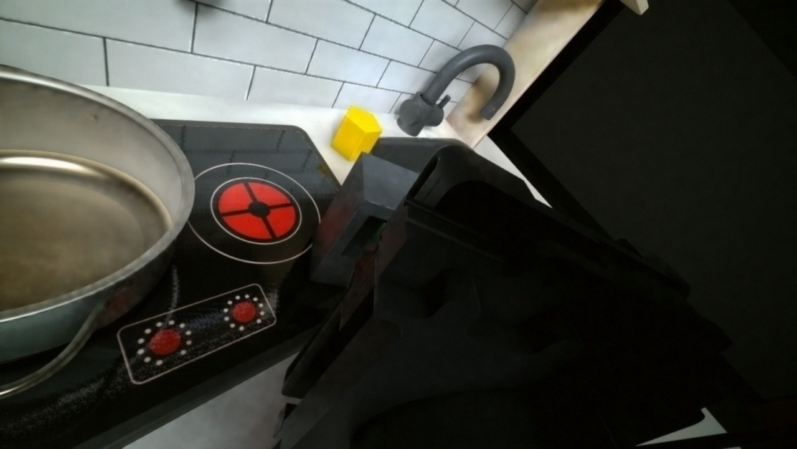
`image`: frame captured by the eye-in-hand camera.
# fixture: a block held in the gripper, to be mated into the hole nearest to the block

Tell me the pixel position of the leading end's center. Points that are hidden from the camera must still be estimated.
(389, 248)
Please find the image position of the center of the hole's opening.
(375, 241)
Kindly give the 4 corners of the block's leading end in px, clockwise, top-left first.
(383, 222), (426, 239), (394, 270), (356, 257)
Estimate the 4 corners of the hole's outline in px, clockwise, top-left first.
(369, 215), (412, 228), (379, 263), (340, 254)
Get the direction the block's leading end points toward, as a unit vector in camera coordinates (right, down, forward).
[0.09, -0.76, 0.65]
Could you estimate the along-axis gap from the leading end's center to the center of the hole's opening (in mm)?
6.8 mm
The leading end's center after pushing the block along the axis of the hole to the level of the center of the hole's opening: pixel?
(388, 239)
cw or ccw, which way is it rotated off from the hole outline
ccw
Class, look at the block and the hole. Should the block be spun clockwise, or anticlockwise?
clockwise
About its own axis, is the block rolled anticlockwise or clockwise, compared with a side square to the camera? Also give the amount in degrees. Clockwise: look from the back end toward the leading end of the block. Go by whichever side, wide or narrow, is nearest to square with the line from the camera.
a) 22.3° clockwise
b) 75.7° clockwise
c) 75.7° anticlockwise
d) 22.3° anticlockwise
a
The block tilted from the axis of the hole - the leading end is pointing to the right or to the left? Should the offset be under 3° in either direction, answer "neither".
Right
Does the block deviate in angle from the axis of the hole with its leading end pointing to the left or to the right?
Right
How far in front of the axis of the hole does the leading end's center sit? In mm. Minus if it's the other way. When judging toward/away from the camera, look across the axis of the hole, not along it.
+0.9
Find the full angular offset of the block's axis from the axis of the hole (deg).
11.2°
